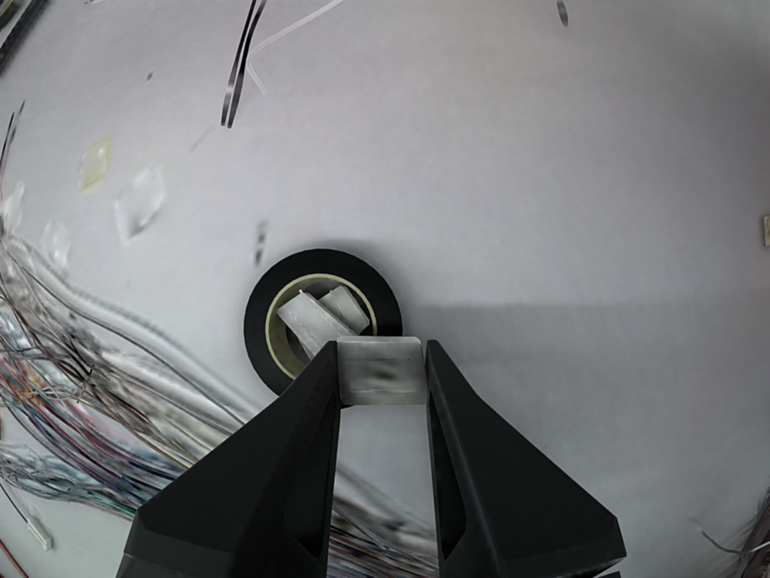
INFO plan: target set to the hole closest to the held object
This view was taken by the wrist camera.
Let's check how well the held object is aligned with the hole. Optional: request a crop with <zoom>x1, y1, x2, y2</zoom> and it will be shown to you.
<zoom>160, 158, 580, 578</zoom>
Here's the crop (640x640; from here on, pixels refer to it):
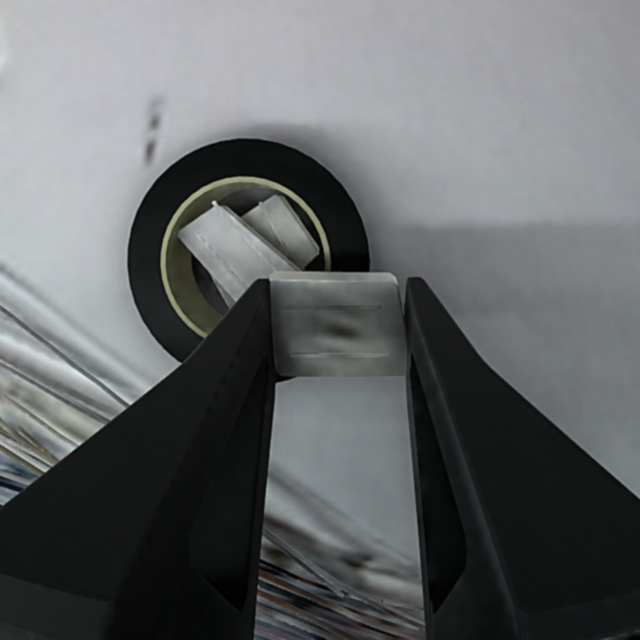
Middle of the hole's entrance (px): (242, 264)
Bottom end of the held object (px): (340, 317)
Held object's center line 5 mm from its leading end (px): (340, 324)
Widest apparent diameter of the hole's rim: 164 px
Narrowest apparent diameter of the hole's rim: 158 px
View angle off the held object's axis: 17°
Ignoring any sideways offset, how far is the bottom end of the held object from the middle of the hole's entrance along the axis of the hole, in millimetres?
Can't tell exactly from nearly end-on: probably 4 to 17 mm. A look from the side would settle it.
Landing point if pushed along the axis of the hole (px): (341, 312)
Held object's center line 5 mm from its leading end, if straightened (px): (340, 321)
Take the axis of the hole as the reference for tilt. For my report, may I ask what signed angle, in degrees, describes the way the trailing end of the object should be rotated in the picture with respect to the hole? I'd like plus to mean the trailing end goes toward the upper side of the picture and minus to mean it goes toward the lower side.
+7°
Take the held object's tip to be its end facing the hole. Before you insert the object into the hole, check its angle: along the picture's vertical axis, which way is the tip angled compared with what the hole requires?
Up
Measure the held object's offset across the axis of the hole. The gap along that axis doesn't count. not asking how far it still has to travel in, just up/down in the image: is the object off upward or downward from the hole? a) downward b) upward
a
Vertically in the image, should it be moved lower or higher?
Higher
